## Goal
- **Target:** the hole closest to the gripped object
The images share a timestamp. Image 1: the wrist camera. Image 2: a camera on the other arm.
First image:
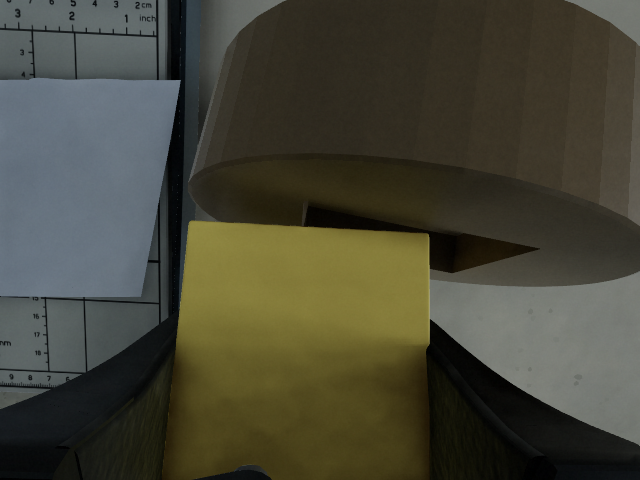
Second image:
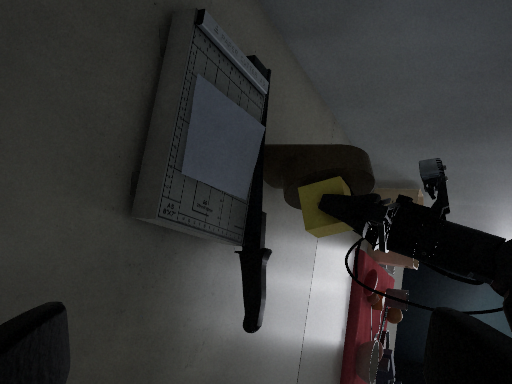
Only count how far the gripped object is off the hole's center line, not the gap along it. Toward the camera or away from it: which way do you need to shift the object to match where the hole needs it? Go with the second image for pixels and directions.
Away
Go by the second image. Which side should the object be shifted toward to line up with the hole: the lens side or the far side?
the far side
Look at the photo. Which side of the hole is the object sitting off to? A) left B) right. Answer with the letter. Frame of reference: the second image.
A
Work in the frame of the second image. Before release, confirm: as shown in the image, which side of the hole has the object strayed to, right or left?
Left
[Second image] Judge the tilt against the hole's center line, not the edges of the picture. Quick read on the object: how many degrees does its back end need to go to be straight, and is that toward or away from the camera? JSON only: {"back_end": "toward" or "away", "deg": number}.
{"back_end": "toward", "deg": 9}
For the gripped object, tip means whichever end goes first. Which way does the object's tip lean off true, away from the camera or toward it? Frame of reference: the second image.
Toward
